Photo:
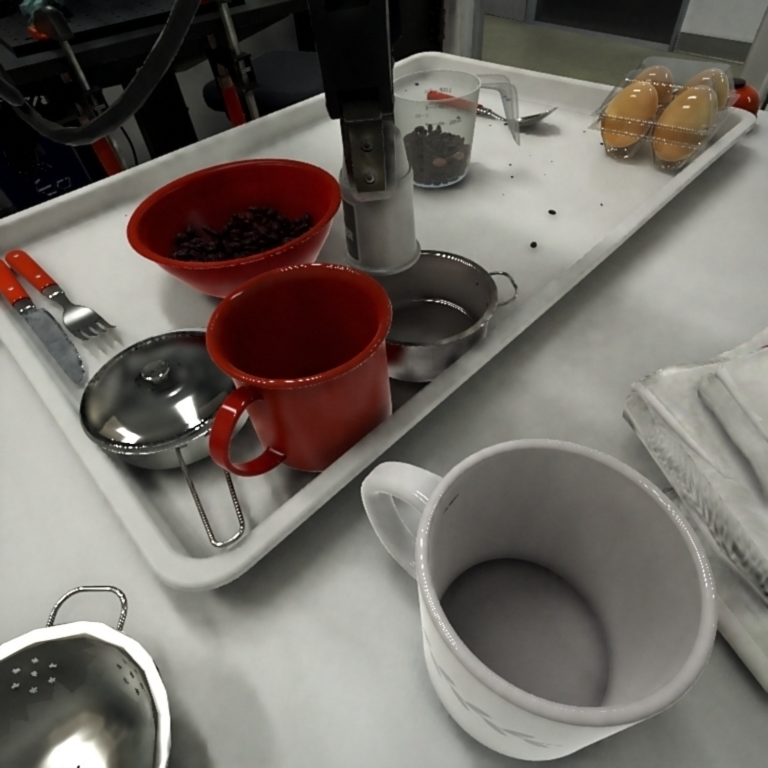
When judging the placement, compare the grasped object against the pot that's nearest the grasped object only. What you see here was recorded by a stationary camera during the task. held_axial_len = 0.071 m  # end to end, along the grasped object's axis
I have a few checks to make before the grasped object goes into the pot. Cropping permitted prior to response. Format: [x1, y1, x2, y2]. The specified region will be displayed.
[230, 100, 540, 410]
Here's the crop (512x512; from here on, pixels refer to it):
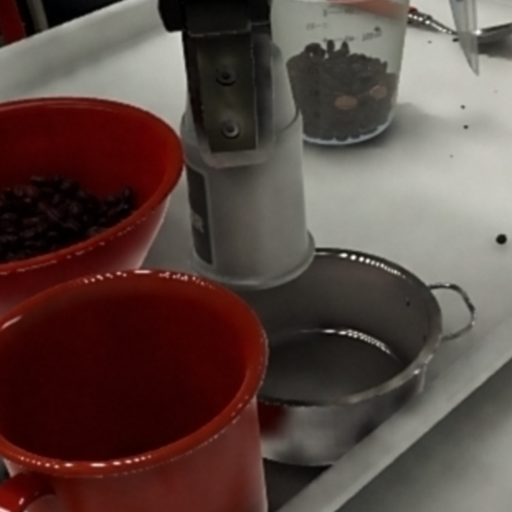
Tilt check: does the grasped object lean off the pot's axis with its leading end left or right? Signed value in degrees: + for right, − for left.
0
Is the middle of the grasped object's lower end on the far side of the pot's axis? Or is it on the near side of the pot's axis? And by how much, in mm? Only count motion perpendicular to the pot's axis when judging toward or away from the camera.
3.8 mm to the far side
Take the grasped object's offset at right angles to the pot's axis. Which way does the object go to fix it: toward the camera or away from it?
Toward the camera, 3.8 mm.
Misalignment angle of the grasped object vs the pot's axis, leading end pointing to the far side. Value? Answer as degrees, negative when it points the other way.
1
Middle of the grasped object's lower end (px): (251, 253)
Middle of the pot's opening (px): (312, 318)
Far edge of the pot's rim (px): (305, 252)
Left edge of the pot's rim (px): (195, 326)
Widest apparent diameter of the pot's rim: 237 px
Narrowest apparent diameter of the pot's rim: 145 px
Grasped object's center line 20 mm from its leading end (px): (247, 203)
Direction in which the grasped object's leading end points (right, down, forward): [0.07, 0.66, 0.75]
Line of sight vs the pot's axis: 53 degrees
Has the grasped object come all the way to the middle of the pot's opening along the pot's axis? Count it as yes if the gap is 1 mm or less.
No
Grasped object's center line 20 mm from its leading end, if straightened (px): (246, 203)
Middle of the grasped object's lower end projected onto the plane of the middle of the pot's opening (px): (257, 316)
